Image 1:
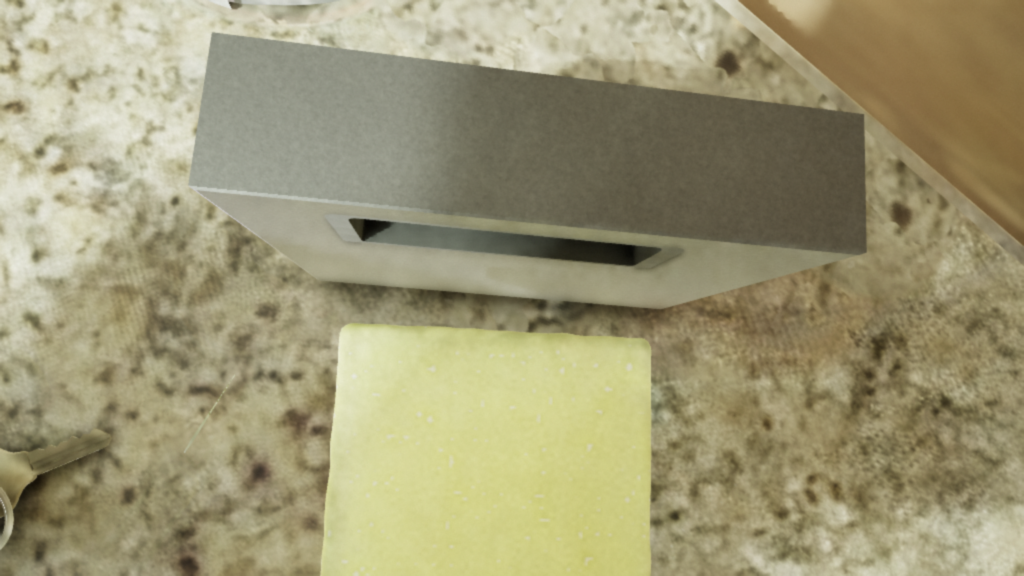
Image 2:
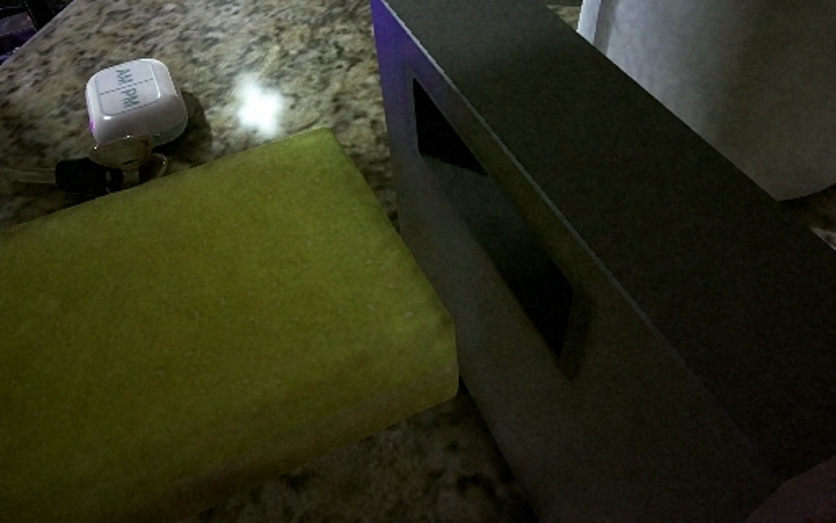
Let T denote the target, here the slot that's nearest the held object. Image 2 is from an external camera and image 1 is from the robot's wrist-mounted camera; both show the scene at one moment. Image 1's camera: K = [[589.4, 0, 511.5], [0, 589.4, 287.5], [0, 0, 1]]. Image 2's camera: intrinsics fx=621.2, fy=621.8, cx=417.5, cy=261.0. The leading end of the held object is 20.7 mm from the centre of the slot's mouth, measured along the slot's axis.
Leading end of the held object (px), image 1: x=496, y=331
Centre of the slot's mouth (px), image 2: x=478, y=204

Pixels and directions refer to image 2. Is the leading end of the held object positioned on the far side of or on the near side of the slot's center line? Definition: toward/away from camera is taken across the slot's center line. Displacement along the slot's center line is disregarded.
Far side

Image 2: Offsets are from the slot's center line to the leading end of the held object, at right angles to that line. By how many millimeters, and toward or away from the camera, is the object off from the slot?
1.7 mm away from the camera.

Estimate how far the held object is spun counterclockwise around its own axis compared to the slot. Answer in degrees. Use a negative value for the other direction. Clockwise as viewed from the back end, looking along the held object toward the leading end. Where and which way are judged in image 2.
5.0

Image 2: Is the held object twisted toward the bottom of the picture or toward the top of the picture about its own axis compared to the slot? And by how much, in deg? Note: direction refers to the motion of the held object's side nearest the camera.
Up, 5.0°

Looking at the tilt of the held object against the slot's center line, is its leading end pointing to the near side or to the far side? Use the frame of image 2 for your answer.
Far side
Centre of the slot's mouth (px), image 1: x=505, y=244
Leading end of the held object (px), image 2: x=390, y=240
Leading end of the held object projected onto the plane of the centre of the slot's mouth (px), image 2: x=477, y=208
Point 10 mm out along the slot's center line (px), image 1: x=502, y=285
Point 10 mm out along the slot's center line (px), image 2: x=436, y=219
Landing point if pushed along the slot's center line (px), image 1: x=502, y=245

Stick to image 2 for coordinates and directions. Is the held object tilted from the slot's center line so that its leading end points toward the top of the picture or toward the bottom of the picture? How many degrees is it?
Up, 0.9°
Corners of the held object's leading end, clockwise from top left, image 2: x=329, y=120, x=461, y=316, x=466, y=390, x=345, y=193
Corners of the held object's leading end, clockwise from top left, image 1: x=339, y=321, x=651, y=333, x=628, y=340, x=362, y=329

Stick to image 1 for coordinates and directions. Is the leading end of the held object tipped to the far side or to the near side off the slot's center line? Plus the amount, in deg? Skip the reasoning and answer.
Far side, 0.5°
